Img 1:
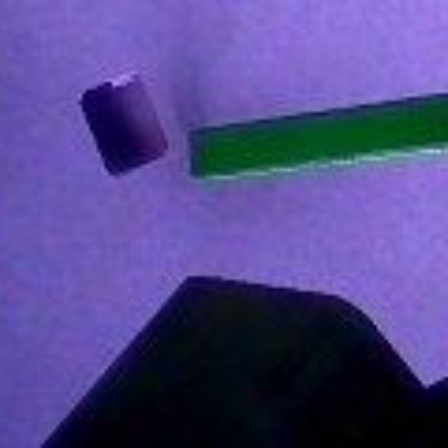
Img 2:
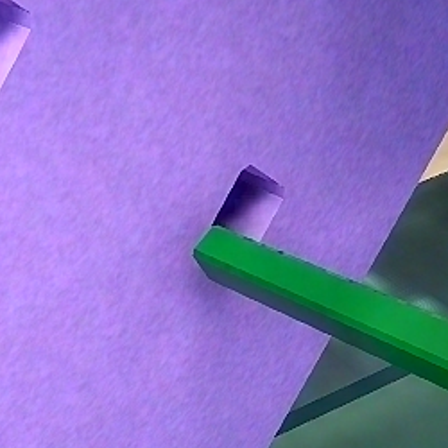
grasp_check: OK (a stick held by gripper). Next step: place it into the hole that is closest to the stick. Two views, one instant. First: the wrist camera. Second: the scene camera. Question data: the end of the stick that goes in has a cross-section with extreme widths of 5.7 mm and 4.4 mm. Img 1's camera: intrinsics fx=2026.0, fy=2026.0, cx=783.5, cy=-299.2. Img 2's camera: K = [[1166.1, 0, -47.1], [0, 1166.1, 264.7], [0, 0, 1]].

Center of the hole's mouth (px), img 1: (124, 124)
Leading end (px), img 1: (203, 154)
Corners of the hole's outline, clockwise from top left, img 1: (75, 95), (137, 68), (171, 152), (111, 182)
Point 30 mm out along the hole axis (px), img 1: (301, 54)
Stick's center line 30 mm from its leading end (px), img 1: (387, 128)
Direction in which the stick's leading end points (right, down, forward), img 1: [-0.81, 0.21, 0.54]
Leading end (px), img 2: (212, 252)
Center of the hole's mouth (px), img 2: (248, 211)
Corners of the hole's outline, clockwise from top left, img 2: (246, 161), (288, 190), (250, 258), (206, 233)
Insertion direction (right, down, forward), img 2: [-0.60, -0.39, 0.70]
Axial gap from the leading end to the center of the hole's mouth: 3.0 mm
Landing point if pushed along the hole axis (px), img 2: (192, 242)
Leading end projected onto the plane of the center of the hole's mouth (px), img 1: (187, 160)

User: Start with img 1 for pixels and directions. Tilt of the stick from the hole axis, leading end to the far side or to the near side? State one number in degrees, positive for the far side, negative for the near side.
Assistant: 2

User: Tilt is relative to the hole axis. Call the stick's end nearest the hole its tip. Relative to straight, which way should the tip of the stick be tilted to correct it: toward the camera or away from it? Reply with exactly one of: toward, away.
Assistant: toward

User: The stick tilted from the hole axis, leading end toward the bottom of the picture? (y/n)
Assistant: No

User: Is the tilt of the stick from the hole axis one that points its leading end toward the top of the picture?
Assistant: Yes

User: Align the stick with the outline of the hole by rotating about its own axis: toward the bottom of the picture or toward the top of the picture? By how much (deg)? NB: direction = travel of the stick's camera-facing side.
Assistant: Down, 19°

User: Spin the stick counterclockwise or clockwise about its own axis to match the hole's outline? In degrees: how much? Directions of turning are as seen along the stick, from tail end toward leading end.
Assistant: Counterclockwise, 19°

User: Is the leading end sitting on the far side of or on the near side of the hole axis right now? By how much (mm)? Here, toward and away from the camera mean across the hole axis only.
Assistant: Far side, 6.6 mm

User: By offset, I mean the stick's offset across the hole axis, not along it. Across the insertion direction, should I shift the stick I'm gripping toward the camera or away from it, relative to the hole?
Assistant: I should shift it toward the camera.
